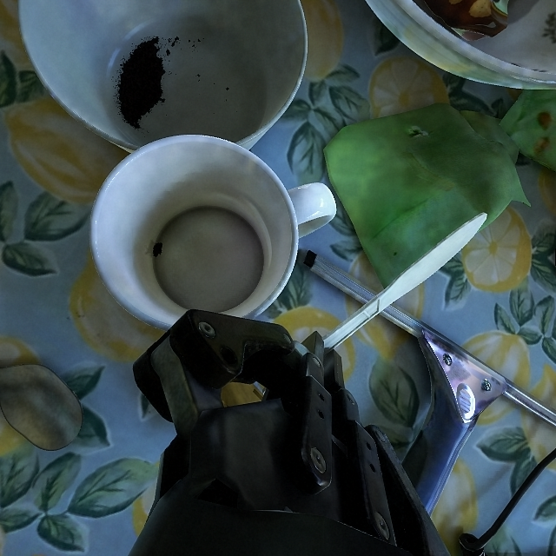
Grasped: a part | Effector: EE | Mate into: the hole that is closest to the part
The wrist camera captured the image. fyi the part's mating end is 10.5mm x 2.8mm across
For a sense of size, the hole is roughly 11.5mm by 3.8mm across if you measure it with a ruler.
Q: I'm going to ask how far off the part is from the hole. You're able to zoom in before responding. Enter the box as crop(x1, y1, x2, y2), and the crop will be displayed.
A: crop(210, 360, 310, 460)
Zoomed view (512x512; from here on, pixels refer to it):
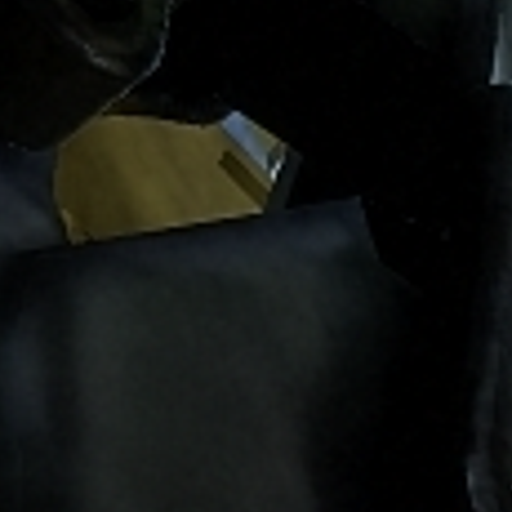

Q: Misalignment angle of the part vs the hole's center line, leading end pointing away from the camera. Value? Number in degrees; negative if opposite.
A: 0

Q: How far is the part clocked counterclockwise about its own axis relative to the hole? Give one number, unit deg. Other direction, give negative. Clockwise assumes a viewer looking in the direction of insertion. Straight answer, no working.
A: +25

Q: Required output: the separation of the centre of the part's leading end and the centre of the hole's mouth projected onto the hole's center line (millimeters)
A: 2 mm

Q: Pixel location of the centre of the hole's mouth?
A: (254, 189)

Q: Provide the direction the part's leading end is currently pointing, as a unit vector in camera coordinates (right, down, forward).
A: [-0.72, 0.64, 0.25]

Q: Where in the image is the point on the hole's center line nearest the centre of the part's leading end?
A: (267, 178)

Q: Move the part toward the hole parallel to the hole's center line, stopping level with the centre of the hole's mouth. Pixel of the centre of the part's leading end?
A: (259, 182)

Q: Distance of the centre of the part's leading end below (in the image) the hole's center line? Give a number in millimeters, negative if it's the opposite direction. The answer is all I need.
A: 0

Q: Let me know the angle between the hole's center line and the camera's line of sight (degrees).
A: 59°

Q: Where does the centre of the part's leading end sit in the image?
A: (272, 172)

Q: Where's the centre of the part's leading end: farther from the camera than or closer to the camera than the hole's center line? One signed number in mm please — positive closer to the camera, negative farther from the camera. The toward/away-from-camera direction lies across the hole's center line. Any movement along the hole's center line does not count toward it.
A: -2

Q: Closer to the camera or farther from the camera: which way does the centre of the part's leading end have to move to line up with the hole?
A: Closer
